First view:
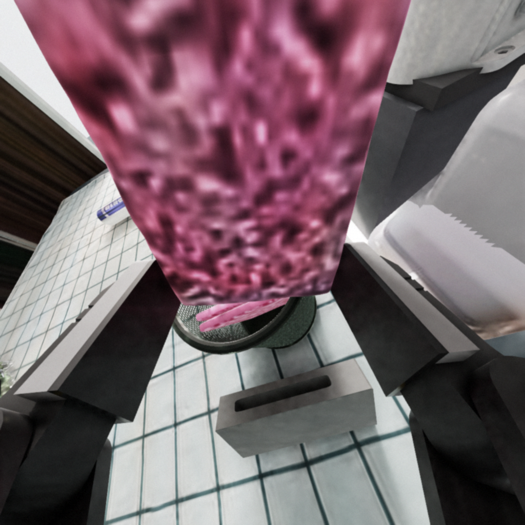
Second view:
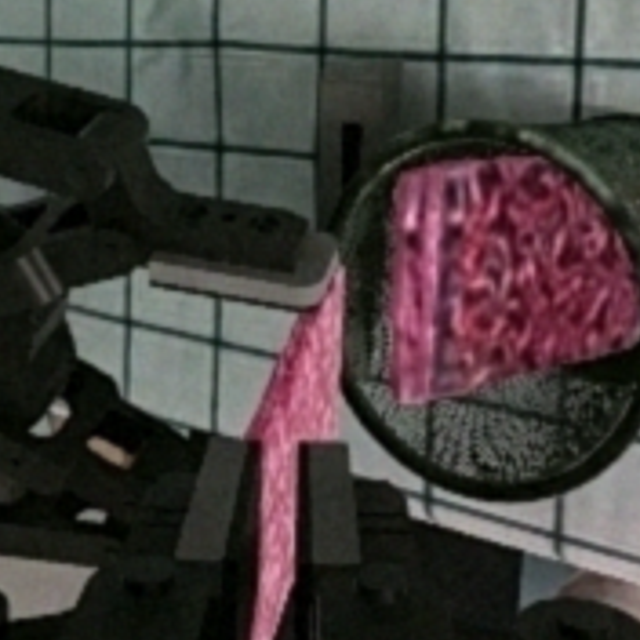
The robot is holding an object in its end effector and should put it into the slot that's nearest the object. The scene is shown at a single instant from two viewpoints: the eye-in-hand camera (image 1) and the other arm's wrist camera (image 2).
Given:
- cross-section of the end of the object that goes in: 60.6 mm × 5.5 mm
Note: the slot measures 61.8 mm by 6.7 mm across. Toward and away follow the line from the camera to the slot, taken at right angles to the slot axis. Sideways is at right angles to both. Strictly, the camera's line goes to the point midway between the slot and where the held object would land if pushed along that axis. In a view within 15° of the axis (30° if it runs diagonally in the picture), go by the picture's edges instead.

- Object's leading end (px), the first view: (257, 298)
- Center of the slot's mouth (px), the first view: (281, 393)
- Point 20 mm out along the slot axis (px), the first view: (271, 374)
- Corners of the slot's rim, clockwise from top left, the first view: (235, 400), (327, 374), (332, 385), (234, 413)
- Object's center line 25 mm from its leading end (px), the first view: (250, 245)
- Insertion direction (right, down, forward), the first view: [0.33, 0.85, 0.42]
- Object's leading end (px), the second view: (331, 359)
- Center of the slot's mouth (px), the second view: (349, 222)
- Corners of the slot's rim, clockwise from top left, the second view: (340, 121), (363, 121), (357, 319), (335, 318)
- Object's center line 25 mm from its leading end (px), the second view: (304, 427)
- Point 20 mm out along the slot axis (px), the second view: (348, 243)
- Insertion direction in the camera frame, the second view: [0.05, -0.25, 0.97]
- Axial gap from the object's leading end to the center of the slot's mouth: 74.6 mm
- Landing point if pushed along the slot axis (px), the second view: (338, 260)
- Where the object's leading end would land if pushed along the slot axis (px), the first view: (301, 393)
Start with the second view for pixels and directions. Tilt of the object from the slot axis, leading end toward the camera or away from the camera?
Toward
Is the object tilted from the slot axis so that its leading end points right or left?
Right
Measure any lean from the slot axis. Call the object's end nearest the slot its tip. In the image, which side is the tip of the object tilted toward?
Right
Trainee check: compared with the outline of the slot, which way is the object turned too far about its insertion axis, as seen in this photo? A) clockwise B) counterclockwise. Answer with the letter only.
A
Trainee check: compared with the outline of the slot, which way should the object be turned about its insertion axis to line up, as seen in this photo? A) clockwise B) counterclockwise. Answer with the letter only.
B
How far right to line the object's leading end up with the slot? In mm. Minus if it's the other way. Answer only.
+2.6
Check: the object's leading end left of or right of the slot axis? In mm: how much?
2.6 mm left
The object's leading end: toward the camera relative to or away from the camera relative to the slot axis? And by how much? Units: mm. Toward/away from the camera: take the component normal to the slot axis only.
11.9 mm away
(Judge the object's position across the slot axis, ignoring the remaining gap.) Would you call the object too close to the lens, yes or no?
No
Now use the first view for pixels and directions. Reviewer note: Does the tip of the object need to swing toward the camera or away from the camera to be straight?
The tip needs to swing 16° toward the camera.
